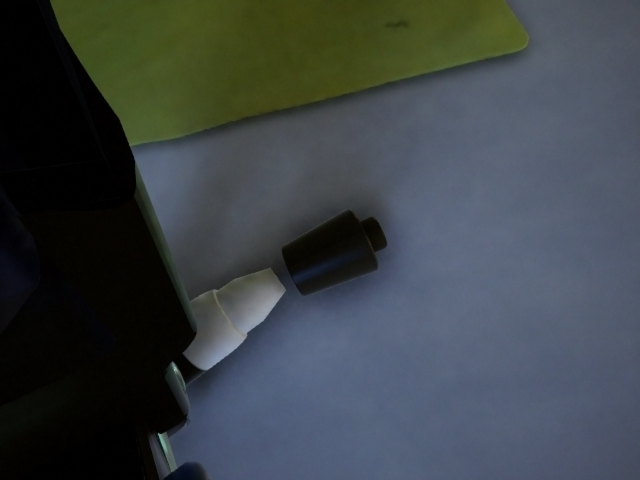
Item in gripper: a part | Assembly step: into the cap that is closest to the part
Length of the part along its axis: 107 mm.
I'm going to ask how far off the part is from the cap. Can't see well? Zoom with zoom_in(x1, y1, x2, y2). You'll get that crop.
zoom_in(160, 220, 310, 370)
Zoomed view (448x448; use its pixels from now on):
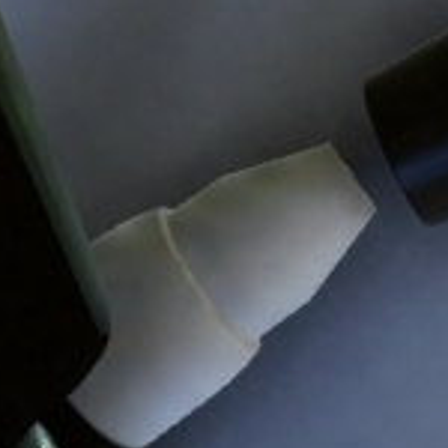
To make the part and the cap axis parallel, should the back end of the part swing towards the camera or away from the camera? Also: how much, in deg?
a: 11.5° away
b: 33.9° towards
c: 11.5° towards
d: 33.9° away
a
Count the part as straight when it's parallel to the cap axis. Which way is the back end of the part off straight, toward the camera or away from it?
Toward the camera, by 11.5°.
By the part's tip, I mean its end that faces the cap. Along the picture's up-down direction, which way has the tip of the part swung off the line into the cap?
Upward
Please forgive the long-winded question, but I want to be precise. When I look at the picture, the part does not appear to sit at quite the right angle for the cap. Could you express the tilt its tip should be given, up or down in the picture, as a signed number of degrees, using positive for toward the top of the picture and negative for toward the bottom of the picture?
-10.6°
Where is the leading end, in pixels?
[353, 176]
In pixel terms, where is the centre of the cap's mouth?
[398, 153]
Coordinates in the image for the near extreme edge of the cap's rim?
[387, 158]
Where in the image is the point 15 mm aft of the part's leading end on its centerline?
[221, 270]
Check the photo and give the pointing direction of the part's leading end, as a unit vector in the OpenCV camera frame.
[0.80, -0.56, 0.19]
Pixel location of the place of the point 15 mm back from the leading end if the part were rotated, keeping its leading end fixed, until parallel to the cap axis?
[215, 240]
